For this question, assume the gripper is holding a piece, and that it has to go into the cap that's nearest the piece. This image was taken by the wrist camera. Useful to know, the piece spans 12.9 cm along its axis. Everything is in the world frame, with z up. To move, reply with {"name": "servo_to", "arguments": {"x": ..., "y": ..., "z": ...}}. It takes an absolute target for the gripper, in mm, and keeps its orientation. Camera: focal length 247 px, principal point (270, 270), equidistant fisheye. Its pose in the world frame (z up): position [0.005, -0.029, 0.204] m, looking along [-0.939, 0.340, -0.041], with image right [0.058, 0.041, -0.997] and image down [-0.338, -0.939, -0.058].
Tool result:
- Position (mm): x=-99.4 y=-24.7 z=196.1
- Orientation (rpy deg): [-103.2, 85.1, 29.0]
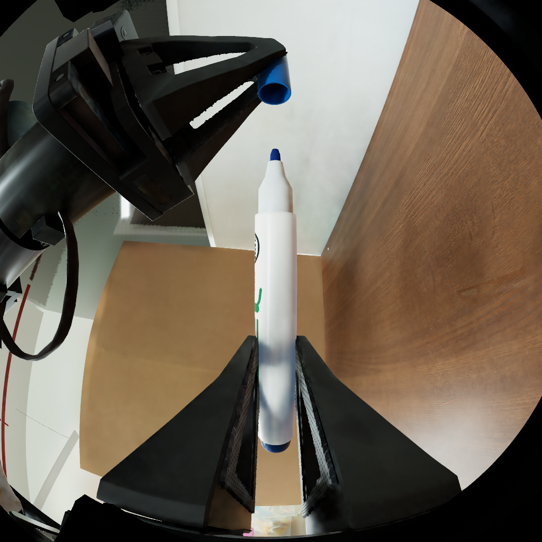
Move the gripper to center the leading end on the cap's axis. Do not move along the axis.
{"name": "servo_to", "arguments": {"x": -97.8, "y": -25.0, "z": 195.9}}

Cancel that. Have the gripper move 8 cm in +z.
{"name": "servo_to", "arguments": {"x": -99.4, "y": -24.7, "z": 276.1}}
